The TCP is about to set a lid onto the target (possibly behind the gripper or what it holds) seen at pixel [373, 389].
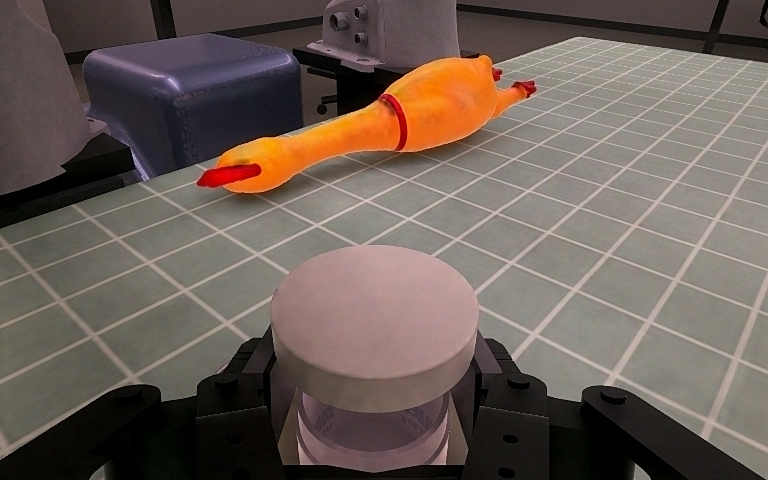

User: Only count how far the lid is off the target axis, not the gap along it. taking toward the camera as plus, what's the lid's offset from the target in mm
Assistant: +3.2 mm

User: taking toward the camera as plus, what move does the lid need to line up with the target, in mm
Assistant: -3.2 mm
